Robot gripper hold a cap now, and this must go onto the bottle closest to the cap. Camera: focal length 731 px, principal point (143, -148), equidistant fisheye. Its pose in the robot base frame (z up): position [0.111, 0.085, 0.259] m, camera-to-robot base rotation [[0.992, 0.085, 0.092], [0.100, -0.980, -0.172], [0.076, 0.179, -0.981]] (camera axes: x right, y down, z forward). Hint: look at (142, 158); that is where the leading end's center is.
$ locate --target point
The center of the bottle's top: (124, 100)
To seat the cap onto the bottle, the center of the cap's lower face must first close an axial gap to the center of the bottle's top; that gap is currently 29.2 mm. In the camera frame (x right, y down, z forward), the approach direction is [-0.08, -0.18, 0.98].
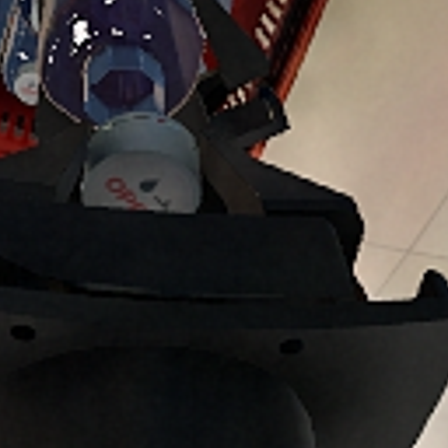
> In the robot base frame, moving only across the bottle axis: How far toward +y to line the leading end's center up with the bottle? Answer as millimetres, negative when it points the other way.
2.7
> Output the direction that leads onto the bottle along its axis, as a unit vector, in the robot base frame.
[0.00, 0.00, -1.00]
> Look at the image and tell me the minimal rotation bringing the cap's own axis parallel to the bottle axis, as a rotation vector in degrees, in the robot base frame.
[0, 5, 0]
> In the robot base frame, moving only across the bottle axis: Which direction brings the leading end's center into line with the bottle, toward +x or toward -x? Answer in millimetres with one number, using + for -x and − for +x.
3.7
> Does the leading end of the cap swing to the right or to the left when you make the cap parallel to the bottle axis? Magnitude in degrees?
5° left
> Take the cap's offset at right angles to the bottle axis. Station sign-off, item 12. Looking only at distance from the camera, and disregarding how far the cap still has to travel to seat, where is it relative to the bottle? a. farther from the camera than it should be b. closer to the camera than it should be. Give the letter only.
a
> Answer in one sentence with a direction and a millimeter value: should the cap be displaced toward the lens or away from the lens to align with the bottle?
It should be displaced 3.3 mm toward the lens.
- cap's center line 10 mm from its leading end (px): (141, 178)
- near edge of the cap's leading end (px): (136, 110)
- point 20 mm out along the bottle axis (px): (128, 133)
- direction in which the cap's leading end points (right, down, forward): [0.01, -0.17, 0.99]
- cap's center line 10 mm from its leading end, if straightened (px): (144, 178)
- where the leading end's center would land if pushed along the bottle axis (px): (135, 108)
